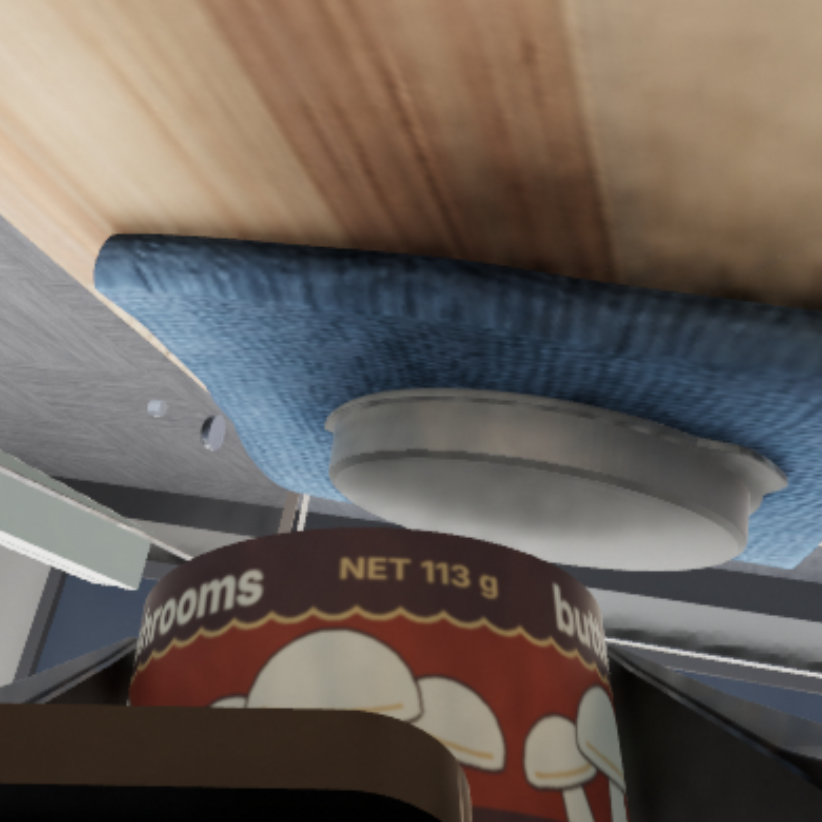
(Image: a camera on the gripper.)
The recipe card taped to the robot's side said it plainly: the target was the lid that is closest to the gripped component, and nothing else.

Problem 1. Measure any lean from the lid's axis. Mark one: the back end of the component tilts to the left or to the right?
right
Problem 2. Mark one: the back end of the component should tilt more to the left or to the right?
left
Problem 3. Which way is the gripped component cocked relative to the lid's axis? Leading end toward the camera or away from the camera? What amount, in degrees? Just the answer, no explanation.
14 deg away
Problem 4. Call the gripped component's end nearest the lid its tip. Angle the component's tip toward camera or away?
toward
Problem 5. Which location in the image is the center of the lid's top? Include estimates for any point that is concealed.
(528, 520)
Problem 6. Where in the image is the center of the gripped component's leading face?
(372, 630)
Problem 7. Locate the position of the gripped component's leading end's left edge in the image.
(145, 626)
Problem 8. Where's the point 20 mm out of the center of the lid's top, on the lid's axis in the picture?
(514, 670)
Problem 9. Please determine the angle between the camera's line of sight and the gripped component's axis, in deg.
70
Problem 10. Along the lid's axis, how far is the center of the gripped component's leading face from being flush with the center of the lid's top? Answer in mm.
18.7 mm
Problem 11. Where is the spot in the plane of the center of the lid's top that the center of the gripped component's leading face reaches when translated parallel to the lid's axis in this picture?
(395, 494)
